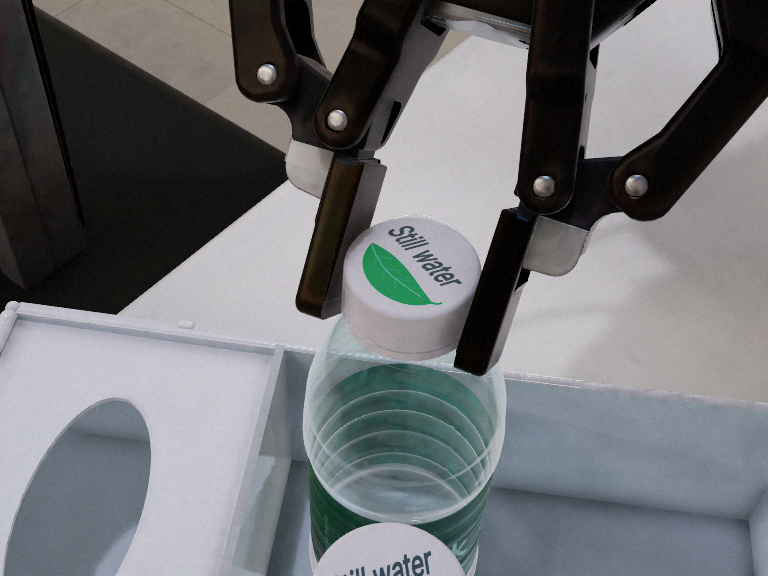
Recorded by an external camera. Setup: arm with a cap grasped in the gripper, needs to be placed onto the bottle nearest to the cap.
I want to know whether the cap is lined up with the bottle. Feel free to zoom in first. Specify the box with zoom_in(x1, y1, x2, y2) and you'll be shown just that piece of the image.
zoom_in(290, 160, 650, 520)
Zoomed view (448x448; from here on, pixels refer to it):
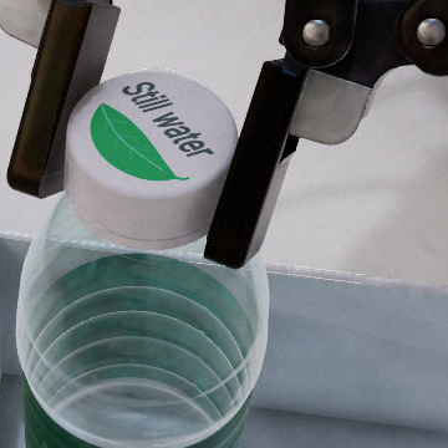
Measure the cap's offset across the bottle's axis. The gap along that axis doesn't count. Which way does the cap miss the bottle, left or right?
left
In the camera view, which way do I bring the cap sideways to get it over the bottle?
To the right
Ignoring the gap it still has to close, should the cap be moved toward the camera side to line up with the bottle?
No
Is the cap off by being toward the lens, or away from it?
Toward the lens, 22.2 mm.
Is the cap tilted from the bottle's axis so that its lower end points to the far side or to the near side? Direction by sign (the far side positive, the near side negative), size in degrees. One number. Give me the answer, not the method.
-1
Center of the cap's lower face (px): (149, 183)
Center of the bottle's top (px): (159, 109)
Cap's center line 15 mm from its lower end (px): (152, 131)
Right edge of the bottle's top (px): (222, 114)
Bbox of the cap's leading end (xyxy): [63, 120, 233, 251]
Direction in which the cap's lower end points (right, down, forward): [-0.03, 0.66, 0.75]
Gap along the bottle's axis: 2.7 mm
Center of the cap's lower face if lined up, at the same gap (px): (160, 100)
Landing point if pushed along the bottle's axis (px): (148, 192)
